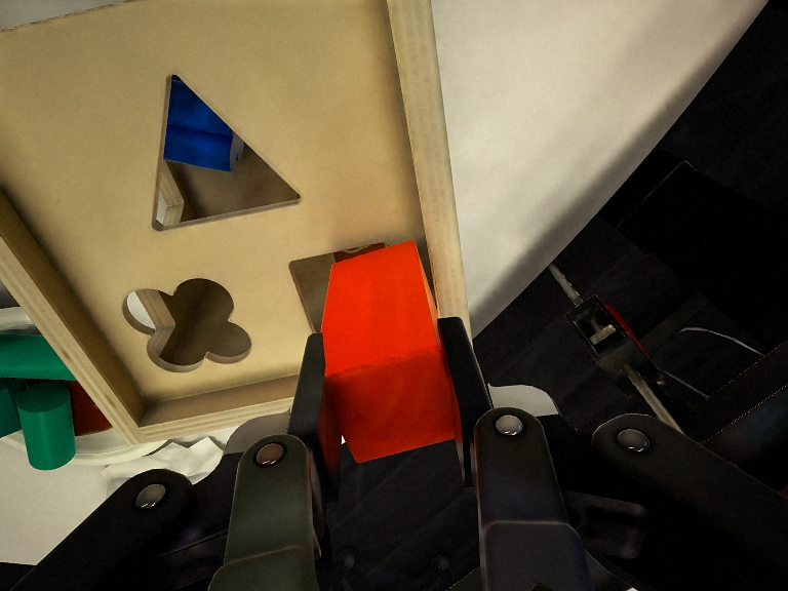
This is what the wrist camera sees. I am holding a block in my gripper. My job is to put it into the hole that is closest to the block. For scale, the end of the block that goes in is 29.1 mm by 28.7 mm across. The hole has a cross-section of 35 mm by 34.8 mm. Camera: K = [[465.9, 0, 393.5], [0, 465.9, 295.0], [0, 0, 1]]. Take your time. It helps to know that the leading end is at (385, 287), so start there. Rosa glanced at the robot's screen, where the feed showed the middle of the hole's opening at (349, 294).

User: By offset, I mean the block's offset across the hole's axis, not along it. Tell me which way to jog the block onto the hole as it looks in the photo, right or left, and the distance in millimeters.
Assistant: Left, 12.9 millimeters

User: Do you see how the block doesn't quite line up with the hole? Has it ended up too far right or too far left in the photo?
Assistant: It's ended up too far right.

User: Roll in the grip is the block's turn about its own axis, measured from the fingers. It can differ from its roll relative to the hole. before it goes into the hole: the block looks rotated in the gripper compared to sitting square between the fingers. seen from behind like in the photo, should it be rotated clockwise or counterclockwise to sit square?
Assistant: clockwise
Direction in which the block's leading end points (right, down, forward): [-0.05, -0.49, 0.87]

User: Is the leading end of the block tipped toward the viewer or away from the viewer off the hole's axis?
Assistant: Away

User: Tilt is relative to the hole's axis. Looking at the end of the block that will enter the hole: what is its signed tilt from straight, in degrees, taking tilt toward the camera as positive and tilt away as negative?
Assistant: -4°

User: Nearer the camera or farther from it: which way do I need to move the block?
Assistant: Farther from it.
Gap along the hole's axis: 6.1 mm

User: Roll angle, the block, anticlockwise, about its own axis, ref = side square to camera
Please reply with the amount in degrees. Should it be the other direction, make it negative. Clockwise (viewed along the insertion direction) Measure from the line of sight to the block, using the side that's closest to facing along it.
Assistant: 14
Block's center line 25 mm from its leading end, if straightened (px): (390, 331)
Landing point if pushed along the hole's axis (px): (384, 278)

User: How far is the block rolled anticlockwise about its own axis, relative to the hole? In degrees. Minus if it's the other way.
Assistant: 7

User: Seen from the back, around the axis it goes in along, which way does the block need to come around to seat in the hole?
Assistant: Clockwise
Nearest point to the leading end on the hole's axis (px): (348, 303)
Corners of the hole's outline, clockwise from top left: (286, 262), (387, 241), (404, 323), (315, 340)
